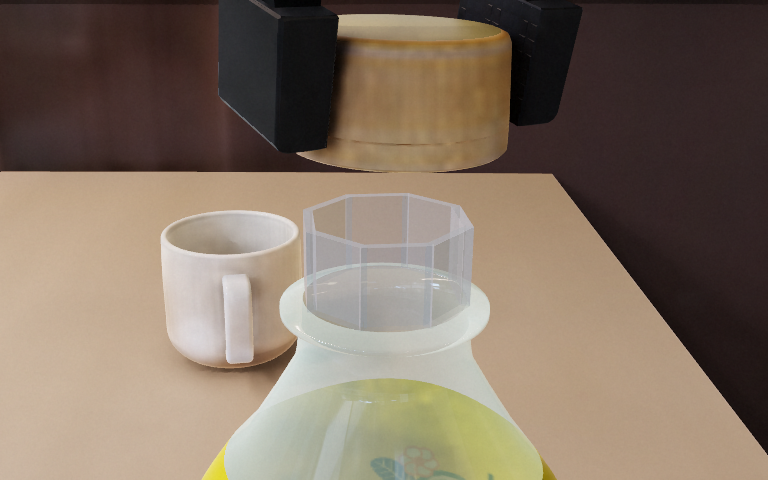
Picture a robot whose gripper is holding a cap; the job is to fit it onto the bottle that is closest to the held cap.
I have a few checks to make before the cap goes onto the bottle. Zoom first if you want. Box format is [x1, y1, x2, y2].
[130, 0, 490, 360]
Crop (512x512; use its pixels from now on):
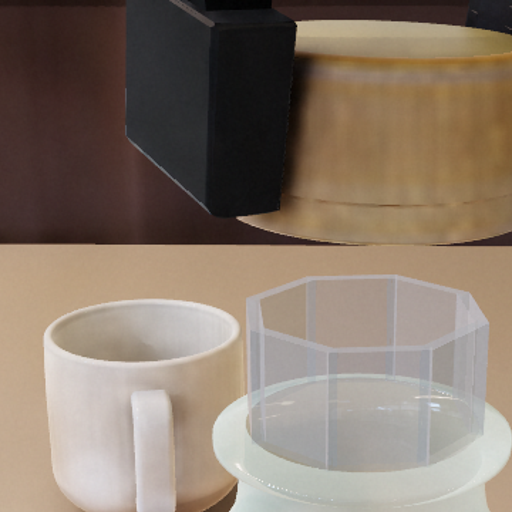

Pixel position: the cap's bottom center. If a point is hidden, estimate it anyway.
(377, 203)

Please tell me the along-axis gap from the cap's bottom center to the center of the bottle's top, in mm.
12 mm

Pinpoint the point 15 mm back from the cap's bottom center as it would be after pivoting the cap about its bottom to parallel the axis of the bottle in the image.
(380, 50)

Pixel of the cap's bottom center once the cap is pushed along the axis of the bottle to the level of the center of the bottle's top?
(374, 315)

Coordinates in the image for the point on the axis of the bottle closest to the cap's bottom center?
(367, 199)

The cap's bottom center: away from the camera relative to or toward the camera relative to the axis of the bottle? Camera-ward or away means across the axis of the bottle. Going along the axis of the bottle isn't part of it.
Toward

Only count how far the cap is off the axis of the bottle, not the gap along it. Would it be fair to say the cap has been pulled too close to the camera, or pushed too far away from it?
pulled

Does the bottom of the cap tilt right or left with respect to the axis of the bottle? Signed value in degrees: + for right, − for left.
-0.9

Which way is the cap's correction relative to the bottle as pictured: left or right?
Left

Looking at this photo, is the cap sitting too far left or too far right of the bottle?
It's sitting too far right.
